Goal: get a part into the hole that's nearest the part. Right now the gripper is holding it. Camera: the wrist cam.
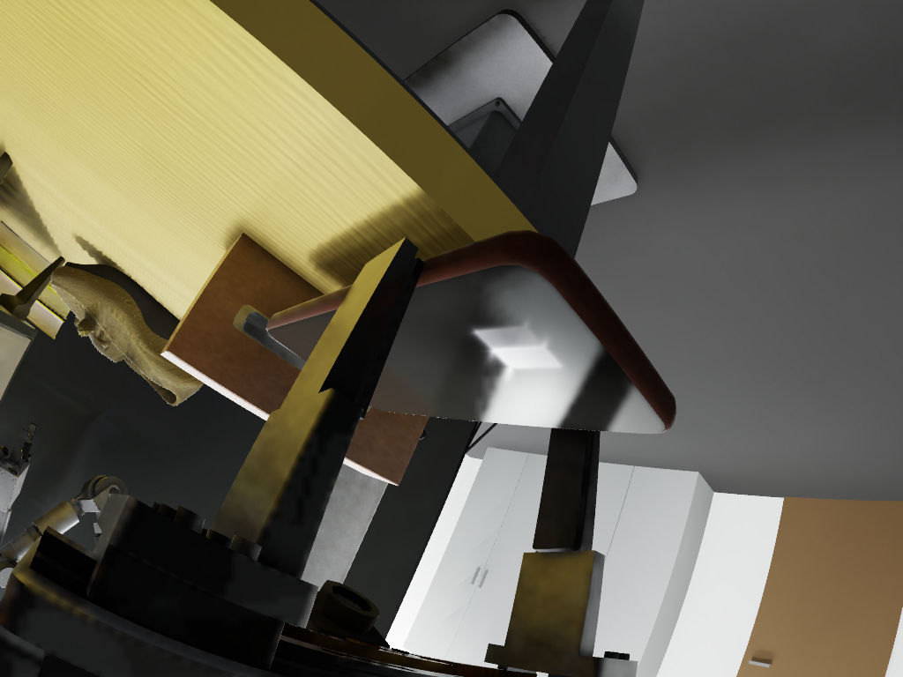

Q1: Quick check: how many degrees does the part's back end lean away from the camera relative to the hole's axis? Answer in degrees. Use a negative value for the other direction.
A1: 0

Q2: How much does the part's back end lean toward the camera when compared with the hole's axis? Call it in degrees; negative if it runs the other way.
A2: 0

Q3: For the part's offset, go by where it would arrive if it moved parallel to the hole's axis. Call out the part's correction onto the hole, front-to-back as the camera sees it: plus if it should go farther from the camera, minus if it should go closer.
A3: -3.3 mm

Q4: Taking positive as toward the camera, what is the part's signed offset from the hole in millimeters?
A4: -3.3 mm

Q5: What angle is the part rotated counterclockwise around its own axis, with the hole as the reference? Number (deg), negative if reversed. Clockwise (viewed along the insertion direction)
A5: -2

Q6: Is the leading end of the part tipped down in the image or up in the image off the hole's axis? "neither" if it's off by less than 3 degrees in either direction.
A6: neither

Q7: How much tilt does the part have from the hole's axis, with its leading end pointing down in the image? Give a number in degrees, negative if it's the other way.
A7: 0

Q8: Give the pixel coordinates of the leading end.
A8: (325, 366)

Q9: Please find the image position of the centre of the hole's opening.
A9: (308, 361)

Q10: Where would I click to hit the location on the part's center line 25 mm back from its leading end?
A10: (348, 365)

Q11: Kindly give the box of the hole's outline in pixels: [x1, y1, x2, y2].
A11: [243, 311, 367, 406]

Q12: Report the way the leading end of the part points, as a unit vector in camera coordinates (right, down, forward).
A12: [-0.64, 0.07, 0.77]

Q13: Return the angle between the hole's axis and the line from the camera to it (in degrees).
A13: 22 degrees

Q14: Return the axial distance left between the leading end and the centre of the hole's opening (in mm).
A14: 12.9 mm

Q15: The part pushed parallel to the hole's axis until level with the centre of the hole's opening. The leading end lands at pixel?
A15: (315, 366)

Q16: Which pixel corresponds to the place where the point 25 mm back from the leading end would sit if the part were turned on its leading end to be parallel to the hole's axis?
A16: (349, 365)
